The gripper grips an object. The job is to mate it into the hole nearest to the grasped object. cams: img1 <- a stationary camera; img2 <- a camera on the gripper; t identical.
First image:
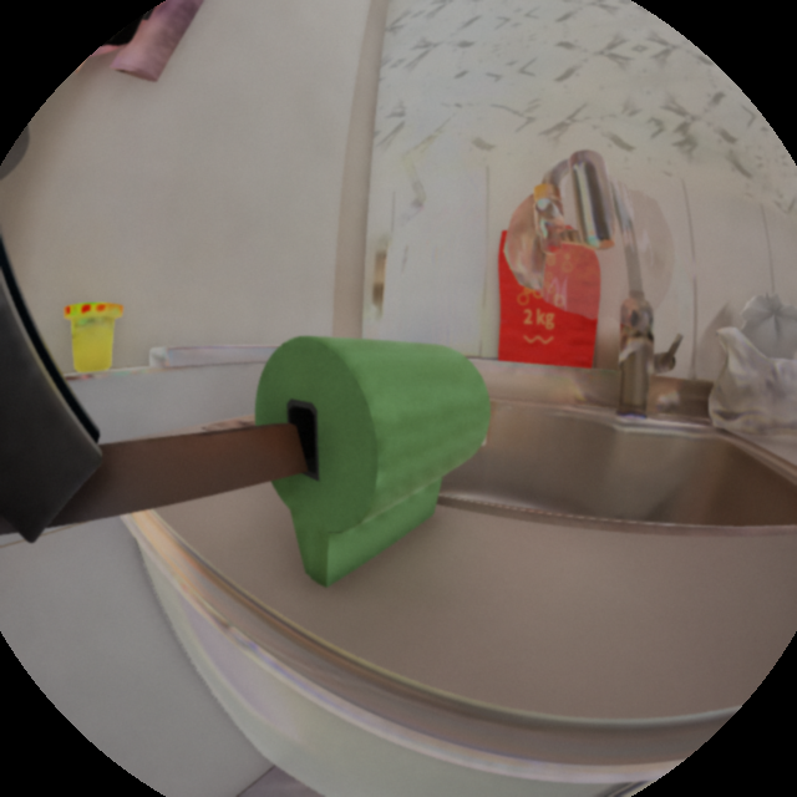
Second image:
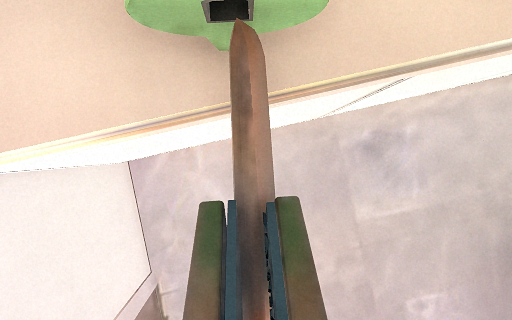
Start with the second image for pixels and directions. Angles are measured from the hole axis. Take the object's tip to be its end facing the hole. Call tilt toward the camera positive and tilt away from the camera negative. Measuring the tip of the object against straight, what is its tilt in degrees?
-2°

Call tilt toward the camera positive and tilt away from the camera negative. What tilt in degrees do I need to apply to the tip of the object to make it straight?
+2°

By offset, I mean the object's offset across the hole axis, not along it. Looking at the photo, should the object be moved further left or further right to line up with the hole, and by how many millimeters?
Further left, 4.1 mm

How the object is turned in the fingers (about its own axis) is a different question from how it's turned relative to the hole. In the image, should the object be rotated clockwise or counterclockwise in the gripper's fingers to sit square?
clockwise

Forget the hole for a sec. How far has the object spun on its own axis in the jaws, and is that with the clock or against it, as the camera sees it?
23 degrees against the clock

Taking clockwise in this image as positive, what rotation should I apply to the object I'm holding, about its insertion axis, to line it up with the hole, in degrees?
+25°

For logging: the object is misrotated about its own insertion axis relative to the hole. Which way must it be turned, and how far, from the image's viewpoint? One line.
clockwise 25 degrees

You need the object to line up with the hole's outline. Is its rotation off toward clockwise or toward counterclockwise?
It's off toward counterclockwise.
